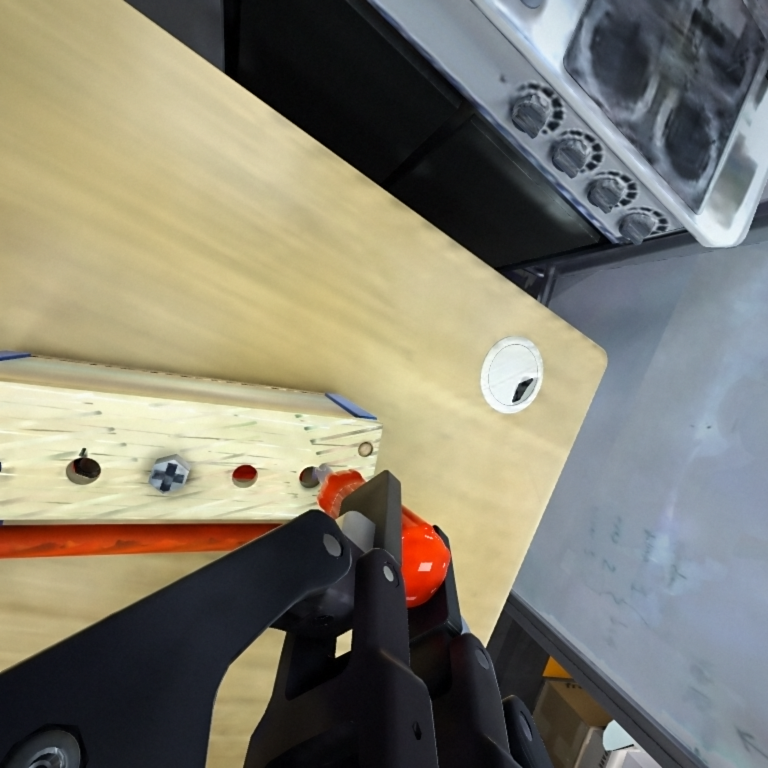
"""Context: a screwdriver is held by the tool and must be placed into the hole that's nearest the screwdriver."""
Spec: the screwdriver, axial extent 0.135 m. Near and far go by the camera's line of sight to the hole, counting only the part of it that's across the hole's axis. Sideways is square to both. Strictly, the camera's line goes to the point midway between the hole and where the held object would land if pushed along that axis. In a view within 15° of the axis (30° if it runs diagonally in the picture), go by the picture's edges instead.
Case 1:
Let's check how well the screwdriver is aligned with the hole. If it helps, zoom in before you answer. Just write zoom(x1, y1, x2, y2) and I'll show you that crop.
zoom(250, 420, 350, 520)
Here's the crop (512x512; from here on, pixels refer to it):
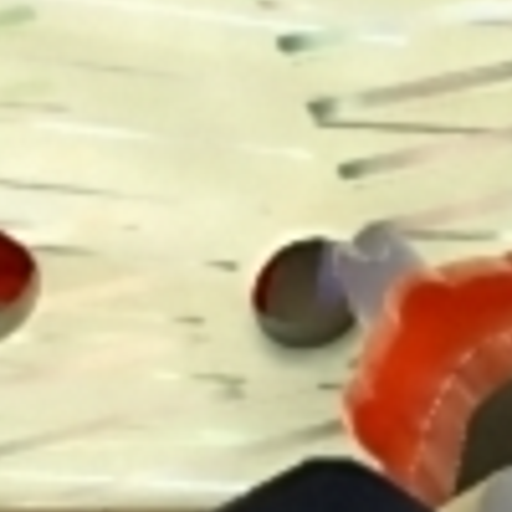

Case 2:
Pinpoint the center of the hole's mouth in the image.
[311, 293]

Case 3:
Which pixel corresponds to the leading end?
[354, 251]

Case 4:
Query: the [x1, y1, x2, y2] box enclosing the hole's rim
[253, 237, 367, 349]

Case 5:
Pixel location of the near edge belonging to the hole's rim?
[283, 247]

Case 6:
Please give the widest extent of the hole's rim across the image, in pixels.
120

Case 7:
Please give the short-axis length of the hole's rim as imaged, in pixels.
105

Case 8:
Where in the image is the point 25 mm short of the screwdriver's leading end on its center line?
[402, 301]

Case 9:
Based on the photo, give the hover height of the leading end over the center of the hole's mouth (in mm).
14.4

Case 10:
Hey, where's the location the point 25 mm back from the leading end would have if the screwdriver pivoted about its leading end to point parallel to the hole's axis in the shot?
[405, 331]

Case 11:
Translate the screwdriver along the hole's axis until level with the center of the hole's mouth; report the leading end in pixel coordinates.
[330, 212]

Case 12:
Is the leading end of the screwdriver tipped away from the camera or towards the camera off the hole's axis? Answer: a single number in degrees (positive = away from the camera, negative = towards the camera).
+7.0

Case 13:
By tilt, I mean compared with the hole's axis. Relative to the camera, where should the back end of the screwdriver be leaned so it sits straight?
Away from the camera

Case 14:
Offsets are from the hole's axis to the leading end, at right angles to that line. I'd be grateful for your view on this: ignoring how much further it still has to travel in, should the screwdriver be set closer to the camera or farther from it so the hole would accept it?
farther

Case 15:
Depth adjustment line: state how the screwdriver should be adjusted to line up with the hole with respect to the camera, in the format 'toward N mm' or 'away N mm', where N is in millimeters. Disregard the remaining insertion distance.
away 8.2 mm
